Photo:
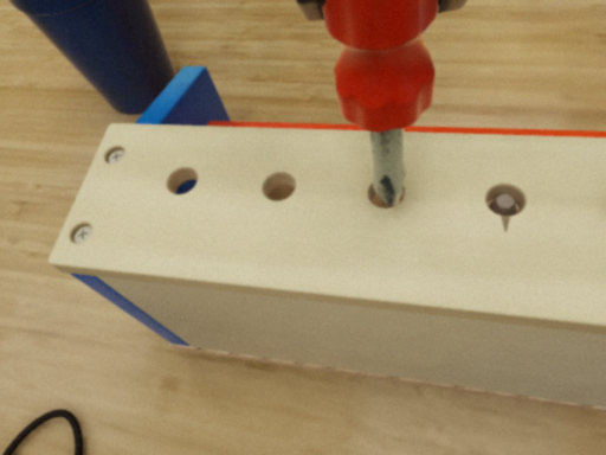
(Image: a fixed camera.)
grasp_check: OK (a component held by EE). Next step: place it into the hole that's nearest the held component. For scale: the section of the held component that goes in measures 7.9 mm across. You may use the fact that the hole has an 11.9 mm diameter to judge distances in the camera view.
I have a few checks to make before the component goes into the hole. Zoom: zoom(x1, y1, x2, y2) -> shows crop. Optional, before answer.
zoom(360, 140, 480, 260)
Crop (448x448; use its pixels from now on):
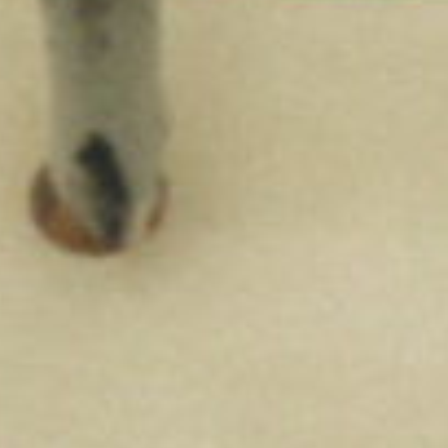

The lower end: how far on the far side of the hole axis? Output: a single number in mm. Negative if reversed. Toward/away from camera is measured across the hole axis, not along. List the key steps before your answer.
Lower end at [114, 230], hole at [97, 197]
Gap along the axis ≈ 1.1 mm
Pushed straight in, it lands at [114, 236]
Its miss has a component of 40.2 px towards the camera
Scale that way ≈ 8.95 px/mm
Offset = 40.2 / 8.95 = 4.5 mm
So: -4.5

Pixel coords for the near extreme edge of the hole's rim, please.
[100, 252]

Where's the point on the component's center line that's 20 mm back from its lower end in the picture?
[107, 104]

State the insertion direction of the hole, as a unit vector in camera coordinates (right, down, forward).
[0.18, 0.48, 0.86]

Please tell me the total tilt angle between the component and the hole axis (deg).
1
